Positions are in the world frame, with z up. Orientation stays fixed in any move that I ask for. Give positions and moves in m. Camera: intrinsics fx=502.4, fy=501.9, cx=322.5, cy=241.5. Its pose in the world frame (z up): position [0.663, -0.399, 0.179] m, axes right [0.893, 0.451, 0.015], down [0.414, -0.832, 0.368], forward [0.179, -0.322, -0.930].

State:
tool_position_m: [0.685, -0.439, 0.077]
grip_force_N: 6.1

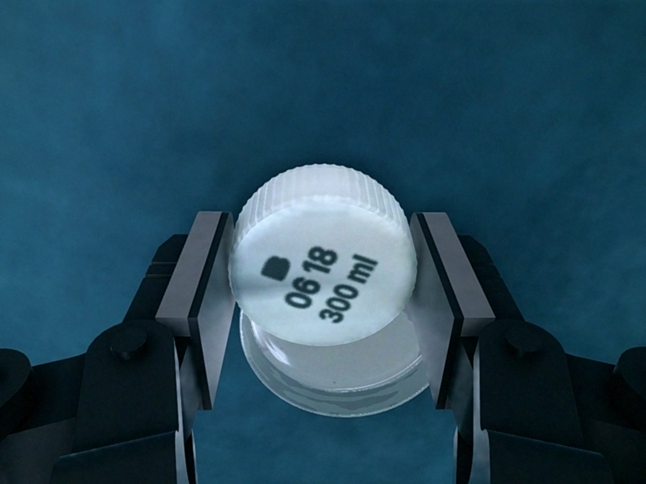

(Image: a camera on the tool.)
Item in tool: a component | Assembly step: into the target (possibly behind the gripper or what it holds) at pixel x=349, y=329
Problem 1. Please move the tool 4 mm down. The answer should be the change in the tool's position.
[0.000, 0.000, -0.004]
